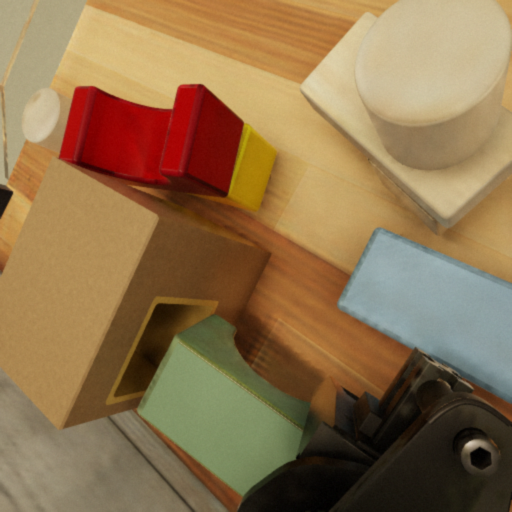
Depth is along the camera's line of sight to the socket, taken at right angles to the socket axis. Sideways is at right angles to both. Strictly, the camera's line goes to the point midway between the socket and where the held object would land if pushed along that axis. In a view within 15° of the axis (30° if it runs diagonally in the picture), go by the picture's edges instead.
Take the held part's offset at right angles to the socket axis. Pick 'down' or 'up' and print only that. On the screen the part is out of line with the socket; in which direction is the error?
down
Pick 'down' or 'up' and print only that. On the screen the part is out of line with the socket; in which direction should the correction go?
up
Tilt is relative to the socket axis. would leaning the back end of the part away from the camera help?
no
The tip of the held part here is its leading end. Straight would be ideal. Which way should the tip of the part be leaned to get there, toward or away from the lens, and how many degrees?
Away from the lens, 14°
